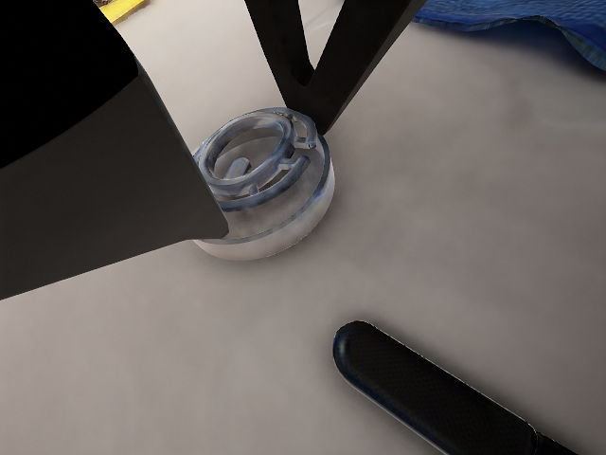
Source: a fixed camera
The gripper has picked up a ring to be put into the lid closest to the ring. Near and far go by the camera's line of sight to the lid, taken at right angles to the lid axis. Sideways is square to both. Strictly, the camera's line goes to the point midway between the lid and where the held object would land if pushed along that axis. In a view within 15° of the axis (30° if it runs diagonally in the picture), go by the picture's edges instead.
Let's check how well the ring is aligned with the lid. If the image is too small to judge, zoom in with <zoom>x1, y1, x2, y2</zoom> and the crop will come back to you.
<zoom>70, 40, 410, 380</zoom>
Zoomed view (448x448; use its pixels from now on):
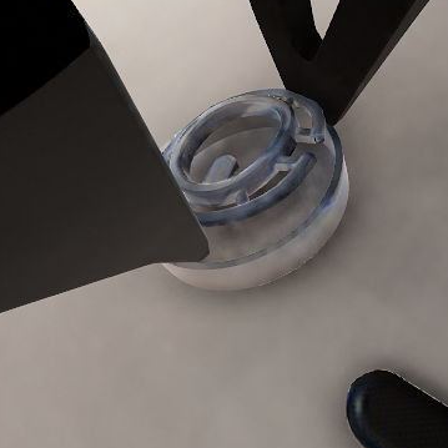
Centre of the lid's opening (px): x=233, y=174
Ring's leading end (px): x=242, y=153
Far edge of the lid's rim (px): x=205, y=119
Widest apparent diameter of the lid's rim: 209 px
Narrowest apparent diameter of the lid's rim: 140 px
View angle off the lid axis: 49 degrees
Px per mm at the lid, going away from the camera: 3.1
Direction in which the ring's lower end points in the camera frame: [0.33, 0.60, 0.73]
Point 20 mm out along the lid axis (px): x=191, y=98
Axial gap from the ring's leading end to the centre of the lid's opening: 3.8 mm
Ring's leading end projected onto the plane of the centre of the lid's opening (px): x=248, y=166
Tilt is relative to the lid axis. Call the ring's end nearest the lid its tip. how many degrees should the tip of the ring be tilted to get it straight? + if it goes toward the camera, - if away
-6°
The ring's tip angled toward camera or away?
toward
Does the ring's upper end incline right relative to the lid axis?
No
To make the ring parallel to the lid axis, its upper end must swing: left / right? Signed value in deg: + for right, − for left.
3
